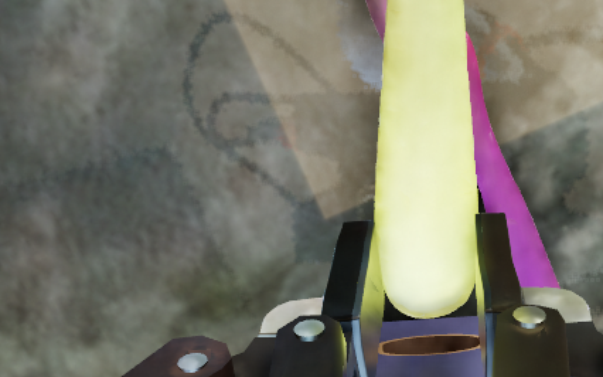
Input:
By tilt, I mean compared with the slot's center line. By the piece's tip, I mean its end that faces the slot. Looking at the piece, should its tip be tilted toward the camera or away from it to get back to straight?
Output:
away
